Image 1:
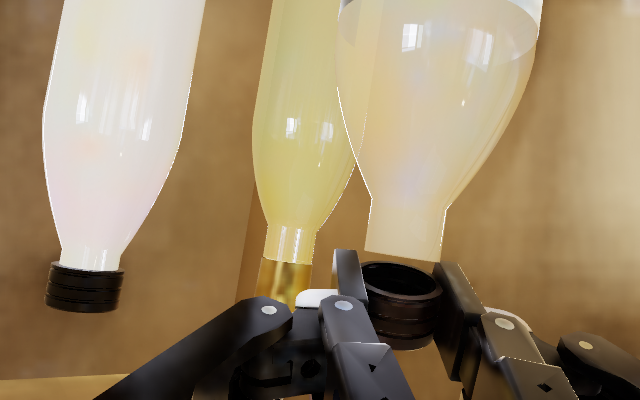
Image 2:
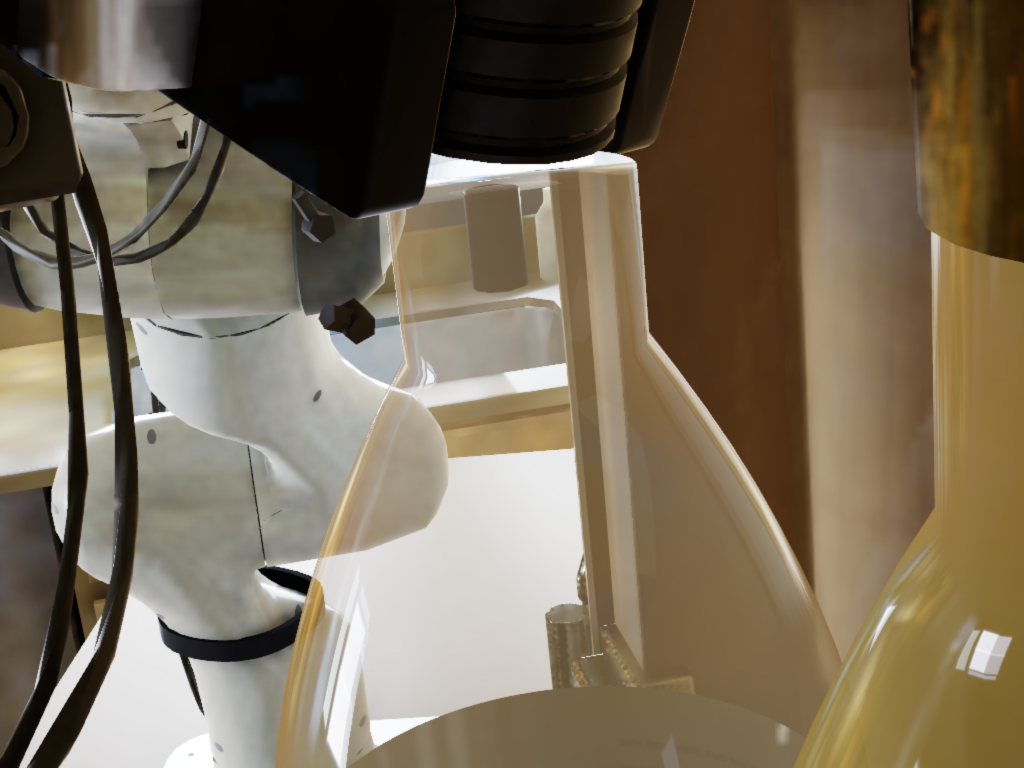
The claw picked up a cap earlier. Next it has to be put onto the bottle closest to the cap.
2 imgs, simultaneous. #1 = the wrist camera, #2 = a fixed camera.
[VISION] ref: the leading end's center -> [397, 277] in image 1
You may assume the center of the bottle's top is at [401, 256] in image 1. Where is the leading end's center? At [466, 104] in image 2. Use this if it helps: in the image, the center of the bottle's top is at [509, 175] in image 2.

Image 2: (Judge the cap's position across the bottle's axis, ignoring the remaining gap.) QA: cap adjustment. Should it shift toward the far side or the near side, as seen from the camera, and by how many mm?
Near side, 2 mm
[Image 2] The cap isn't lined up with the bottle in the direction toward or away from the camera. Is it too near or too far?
Too far
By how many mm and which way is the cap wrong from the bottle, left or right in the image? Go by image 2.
4 mm left
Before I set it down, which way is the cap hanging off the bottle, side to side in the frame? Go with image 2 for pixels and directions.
Left
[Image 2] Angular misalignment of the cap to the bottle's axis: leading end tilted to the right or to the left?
Left
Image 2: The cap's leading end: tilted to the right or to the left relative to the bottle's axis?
Left
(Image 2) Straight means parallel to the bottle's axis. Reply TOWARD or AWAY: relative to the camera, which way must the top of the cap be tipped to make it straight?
AWAY
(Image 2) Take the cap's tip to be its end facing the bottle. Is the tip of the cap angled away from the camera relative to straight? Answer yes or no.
yes
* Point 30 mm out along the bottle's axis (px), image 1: [388, 346]
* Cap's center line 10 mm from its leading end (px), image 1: [392, 305]
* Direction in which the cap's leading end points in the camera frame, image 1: [0.12, -0.96, -0.26]
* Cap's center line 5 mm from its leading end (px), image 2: [474, 56]
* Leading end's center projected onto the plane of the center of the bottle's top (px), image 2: [473, 175]
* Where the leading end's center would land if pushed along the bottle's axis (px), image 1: [400, 256]
